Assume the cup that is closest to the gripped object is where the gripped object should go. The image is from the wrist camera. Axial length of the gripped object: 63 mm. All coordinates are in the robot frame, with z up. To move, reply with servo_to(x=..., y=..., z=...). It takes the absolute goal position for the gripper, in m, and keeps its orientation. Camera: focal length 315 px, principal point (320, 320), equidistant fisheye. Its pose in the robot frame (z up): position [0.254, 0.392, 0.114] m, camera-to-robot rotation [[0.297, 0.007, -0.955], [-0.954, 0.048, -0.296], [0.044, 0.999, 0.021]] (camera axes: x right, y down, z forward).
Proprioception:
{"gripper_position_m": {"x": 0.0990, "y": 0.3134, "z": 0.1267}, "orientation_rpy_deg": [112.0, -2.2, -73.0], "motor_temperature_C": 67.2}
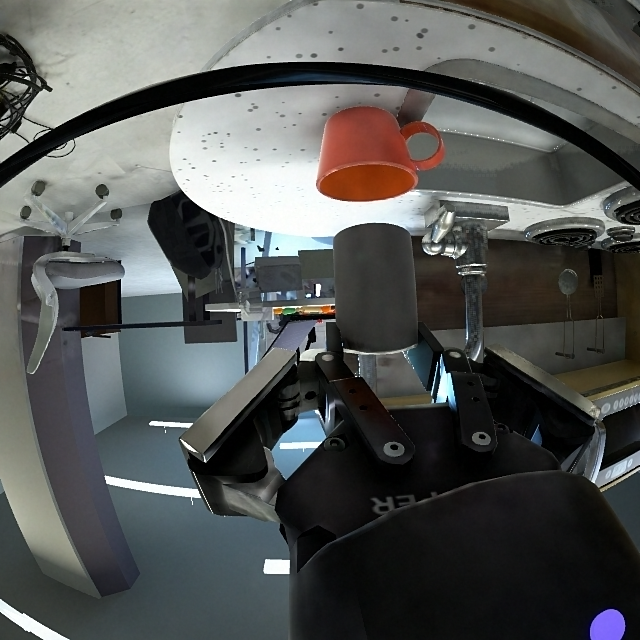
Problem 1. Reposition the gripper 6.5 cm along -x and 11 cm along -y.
servo_to(x=0.0340, y=0.2034, z=0.1267)
